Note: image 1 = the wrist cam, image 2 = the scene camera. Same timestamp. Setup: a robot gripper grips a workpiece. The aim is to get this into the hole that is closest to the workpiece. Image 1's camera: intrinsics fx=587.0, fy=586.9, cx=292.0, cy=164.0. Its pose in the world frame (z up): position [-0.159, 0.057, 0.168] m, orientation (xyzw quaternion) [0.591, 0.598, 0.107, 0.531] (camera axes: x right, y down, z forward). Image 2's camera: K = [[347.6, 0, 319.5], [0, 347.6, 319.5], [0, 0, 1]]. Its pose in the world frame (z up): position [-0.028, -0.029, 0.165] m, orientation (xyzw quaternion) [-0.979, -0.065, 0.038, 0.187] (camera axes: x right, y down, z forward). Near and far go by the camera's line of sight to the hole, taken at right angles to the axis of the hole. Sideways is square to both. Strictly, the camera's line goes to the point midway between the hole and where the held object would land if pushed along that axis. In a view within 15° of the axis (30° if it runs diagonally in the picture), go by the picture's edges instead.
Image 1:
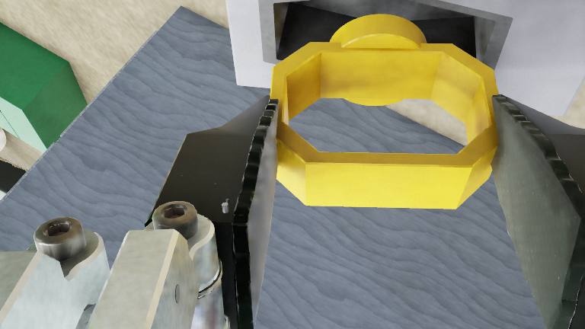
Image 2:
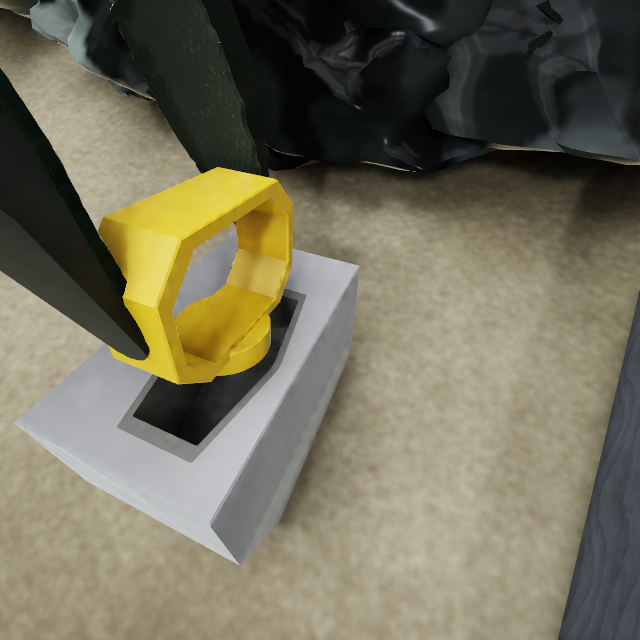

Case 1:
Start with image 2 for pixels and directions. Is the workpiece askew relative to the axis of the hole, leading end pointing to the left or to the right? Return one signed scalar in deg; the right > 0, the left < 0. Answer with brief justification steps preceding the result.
Leading end at (225,341)
30 mm back along its center line: (209,238)
If it were straight, that would be at (198,244)
The difference has a component of 12.2 px to the right
At about 5.02 px/mm, that's 12.2 / 5.02 = 2.4 mm
Its back end leans asin(2.4 / 30) = 5° that way, so its leading end points to the left
Answer: -5

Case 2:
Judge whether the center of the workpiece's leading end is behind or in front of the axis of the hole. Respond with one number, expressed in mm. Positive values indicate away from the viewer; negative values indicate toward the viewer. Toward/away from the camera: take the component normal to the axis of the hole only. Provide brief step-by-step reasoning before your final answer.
Image 2: leading end at (225,341), hole at (227,349)
Image 1: leading end at (376,52), hole at (378,41)
Let g be the gap along the axis, d the offset away from image 2's camera, and s the offset to the right in image 2
s ≈ -0.1 mm
In image 2 it looks 2.2 mm out along the axis: 0.67 g + 0.74 d = 2.2
In image 1 it looks 2.5 mm out along the axis: 0.67 g - 0.5 d + 0.55 s = 2.5
Solving: g = 3.6 mm, d = -0.3 mm
Answer: -0.3

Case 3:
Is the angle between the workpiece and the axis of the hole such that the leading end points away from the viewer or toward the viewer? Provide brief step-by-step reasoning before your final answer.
If it were straight, the workpiece would be seen about 43° from end-on
It's seen about 47° from end-on
Its back end leans 47 - 43 = 4° away from the viewer, so its leading end points toward the viewer
Answer: toward
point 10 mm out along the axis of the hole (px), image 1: (376,70)
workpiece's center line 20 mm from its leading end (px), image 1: (380,115)
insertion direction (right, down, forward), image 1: [0.14, -0.80, 0.58]
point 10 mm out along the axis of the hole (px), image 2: (220,324)
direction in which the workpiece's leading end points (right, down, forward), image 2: [-0.06, 0.76, 0.64]
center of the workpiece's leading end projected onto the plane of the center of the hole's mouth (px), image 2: (227,350)
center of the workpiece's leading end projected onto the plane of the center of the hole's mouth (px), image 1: (377,41)

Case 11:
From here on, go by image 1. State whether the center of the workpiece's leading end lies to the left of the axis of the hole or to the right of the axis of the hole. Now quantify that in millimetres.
left, 0.3 mm

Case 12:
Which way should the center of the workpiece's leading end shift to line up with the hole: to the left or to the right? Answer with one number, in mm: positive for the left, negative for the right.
-0.3
